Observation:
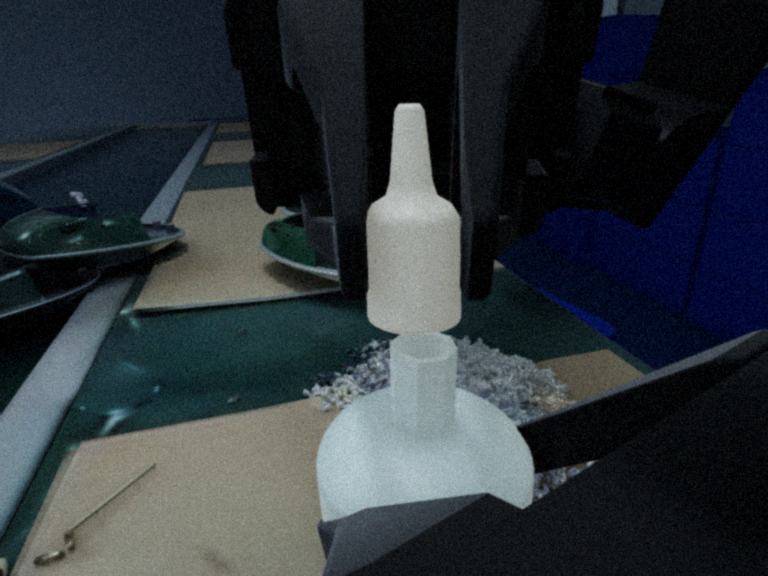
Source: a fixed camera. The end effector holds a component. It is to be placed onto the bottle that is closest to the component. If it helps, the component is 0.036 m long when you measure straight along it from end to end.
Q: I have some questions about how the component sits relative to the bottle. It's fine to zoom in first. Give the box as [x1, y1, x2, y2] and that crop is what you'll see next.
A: [170, 0, 640, 470]
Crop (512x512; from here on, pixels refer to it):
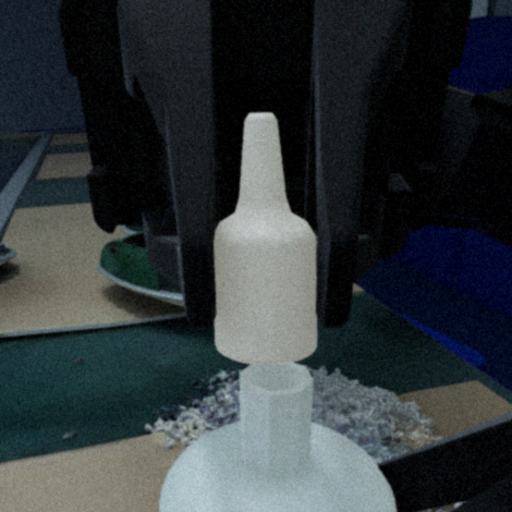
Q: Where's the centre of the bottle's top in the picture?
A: (275, 376)
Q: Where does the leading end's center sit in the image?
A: (265, 342)
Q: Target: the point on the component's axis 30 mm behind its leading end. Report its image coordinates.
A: (266, 157)
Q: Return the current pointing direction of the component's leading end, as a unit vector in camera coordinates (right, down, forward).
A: [0.02, 0.93, 0.36]
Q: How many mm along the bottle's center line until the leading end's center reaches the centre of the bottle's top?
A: 7.5 mm
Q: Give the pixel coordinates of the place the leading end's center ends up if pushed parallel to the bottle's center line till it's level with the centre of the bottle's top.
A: (266, 381)
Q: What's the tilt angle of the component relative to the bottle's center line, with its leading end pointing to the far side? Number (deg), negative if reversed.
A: -1.8
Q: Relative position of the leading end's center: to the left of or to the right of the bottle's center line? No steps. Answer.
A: left
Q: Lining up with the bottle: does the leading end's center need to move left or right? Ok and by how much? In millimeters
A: right, 1.7 mm
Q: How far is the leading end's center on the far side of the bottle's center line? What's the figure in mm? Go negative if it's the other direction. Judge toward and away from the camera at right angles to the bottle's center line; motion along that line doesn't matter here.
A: -1.8
